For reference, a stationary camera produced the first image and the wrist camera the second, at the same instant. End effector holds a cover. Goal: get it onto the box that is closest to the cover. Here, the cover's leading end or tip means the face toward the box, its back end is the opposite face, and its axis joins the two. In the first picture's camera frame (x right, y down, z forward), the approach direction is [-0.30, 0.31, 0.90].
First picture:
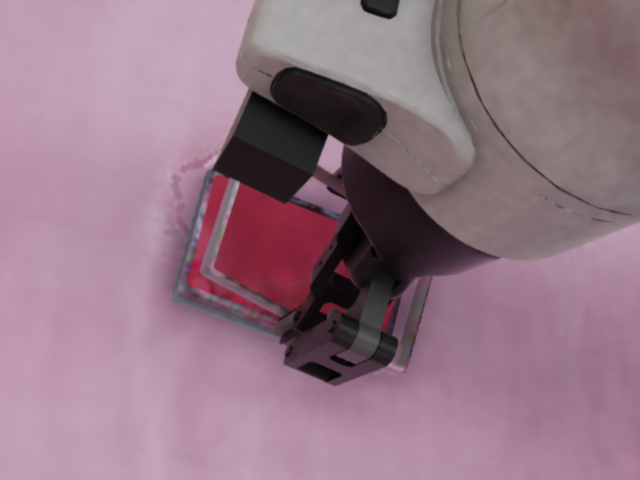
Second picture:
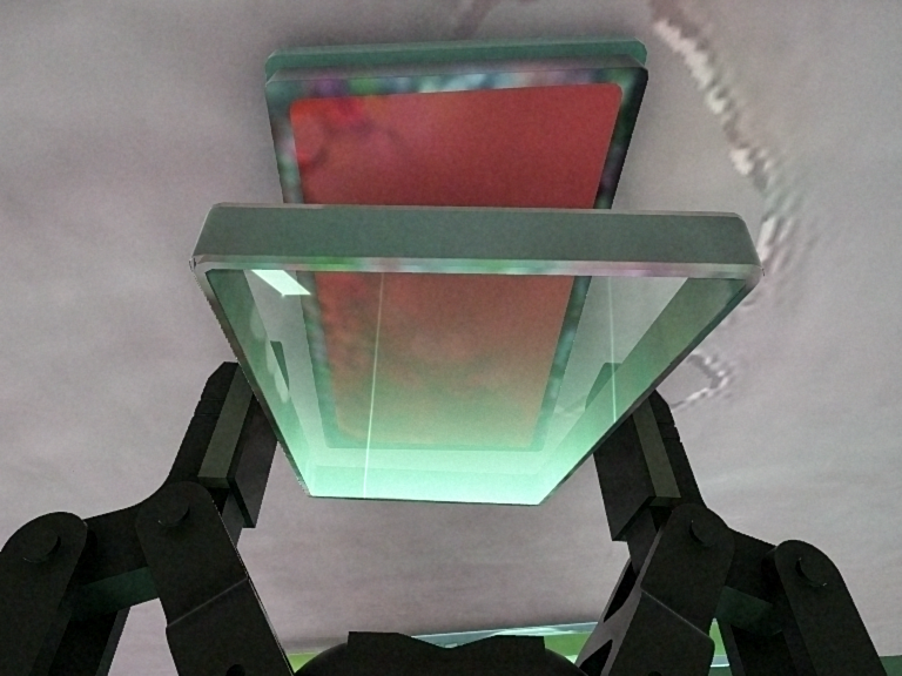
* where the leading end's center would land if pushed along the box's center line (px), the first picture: (310, 268)
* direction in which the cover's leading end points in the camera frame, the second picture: [0.01, -0.85, 0.53]
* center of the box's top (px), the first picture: (299, 264)
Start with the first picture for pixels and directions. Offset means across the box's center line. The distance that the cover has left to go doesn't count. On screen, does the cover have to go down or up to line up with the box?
Up
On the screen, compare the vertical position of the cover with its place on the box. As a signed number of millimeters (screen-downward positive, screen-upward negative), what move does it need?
-1.7 mm
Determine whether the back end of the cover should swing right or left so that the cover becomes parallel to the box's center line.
left
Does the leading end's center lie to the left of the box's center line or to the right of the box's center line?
right
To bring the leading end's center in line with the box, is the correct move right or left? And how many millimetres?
left, 6.3 mm
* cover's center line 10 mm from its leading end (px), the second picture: (440, 431)
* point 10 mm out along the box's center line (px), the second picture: (442, 340)
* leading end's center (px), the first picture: (322, 257)
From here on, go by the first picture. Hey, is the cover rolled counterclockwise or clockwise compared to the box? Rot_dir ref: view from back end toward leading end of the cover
clockwise
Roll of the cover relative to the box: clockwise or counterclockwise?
clockwise
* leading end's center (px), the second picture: (441, 392)
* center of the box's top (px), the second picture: (441, 315)
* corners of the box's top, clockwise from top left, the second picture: (246, 51), (654, 70), (543, 453), (325, 450)
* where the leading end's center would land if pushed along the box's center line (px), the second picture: (441, 333)
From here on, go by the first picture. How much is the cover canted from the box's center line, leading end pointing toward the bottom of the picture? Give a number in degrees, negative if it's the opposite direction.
-5.2
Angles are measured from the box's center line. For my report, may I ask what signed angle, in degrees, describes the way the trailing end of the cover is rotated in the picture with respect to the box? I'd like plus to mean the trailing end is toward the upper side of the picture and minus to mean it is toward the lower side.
-5.2°
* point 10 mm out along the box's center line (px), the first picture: (304, 259)
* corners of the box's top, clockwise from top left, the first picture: (214, 164), (415, 242), (386, 366), (167, 289)
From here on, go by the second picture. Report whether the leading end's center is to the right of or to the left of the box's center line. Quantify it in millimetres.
left, 0.2 mm
